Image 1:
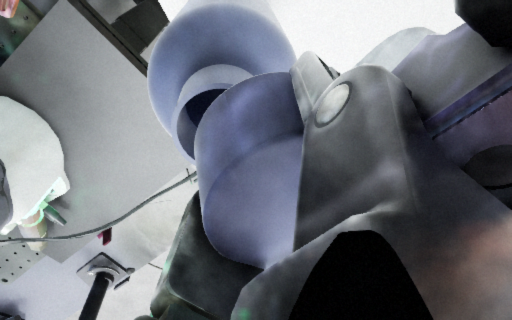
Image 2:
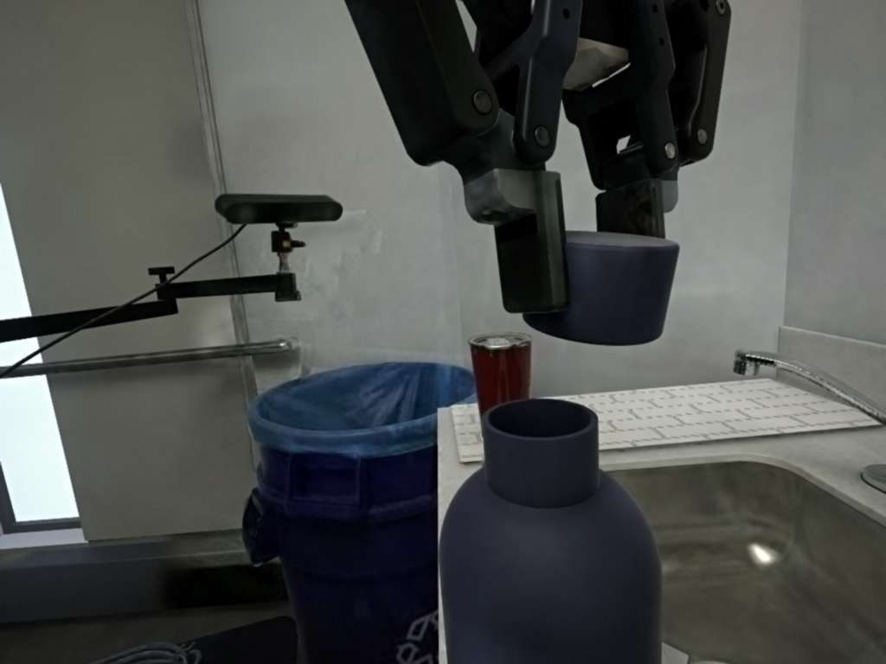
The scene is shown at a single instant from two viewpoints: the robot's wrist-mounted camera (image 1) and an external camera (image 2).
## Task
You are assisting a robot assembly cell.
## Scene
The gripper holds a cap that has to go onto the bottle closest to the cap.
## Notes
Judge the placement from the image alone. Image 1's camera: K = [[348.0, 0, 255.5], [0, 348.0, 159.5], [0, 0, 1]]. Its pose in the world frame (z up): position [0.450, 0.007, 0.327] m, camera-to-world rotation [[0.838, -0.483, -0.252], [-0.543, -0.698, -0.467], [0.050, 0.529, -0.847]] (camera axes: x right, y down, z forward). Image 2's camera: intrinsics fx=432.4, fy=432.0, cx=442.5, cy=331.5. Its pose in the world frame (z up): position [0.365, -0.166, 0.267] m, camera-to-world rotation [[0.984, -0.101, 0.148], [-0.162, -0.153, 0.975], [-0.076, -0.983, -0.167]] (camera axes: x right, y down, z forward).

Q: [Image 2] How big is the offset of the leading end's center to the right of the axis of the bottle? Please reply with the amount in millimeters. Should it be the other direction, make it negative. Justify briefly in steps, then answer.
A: Leading end at (588, 323), bottle at (538, 416)
Gap along the axis ≈ 28.5 mm
Pushed straight on, it lands at (590, 408)
Its miss has a component of 52.5 px to the right
Scale that way ≈ 3.17 px/mm
Offset = 52.5 / 3.17 = 16.6 mm
=> 16.6

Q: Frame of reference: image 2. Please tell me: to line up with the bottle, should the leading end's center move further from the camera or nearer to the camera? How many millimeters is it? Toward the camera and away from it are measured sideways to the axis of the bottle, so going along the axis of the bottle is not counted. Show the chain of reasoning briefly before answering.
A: Image 2: leading end at (588, 323), bottle at (538, 416)
Image 1: leading end at (270, 142), bottle at (221, 131)
Let g be the gap along the axis, d the offset away from image 2's camera, and s the offset to the right in image 2
s ≈ 16.6 mm
In image 2 it looks 29.3 mm out along the axis: 0.93 g + 0.36 d - 0.02 s = 29.3
In image 1 it looks 2.0 mm out along the axis: 0.46 g - 0.86 d - 0.23 s = 2.0
Solving: g = 28.6 mm, d = 8.5 mm
=> 8.5 mm nearer

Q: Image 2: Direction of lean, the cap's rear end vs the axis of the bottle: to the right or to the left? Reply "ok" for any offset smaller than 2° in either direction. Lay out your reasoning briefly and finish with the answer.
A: Leading end at (588, 323)
20 mm back along its center line: (598, 261)
If it were straight, that would be at (587, 260)
The difference has a component of 9.8 px to the right
At about 3.42 px/mm, that's 9.8 / 3.42 = 2.9 mm
Its rear end leans asin(2.9 / 20) = 8° that way, so its leading end points to the left
=> Right

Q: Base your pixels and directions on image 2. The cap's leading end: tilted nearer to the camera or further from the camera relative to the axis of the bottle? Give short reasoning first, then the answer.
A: If it were straight, the cap would be seen about 80° from end-on
It's seen about 74° from end-on
Its rear end leans 80 - 74 = 6° nearer to the camera, so its leading end points further from the camera
=> Further
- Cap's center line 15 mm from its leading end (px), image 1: (285, 176)
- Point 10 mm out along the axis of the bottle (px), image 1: (220, 144)
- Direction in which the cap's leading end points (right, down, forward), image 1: [-0.21, -0.60, 0.77]
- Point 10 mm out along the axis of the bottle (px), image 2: (537, 387)
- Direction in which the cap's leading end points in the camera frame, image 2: [-0.03, 0.95, 0.32]
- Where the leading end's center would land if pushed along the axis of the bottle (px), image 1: (263, 102)

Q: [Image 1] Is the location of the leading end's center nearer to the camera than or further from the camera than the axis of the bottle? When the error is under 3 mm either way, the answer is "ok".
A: Nearer
